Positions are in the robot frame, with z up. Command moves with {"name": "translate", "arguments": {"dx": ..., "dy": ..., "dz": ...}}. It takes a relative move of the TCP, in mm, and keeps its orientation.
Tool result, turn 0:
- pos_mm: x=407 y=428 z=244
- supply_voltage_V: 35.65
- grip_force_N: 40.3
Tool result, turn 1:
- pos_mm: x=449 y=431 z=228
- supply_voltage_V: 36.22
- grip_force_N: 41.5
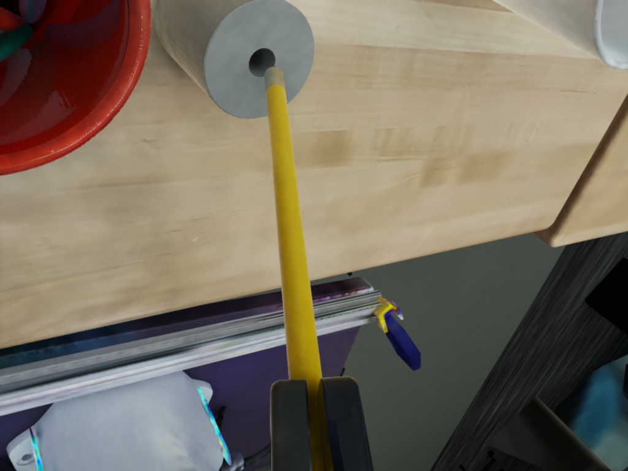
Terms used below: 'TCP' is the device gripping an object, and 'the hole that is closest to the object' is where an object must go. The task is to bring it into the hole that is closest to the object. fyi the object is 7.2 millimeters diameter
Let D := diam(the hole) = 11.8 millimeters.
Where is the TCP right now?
x=449 y=431 z=228

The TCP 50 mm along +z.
{"name": "translate", "arguments": {"dx": 0, "dy": 0, "dz": 50}}

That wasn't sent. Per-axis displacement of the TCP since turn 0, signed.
x=42 y=3 z=-16
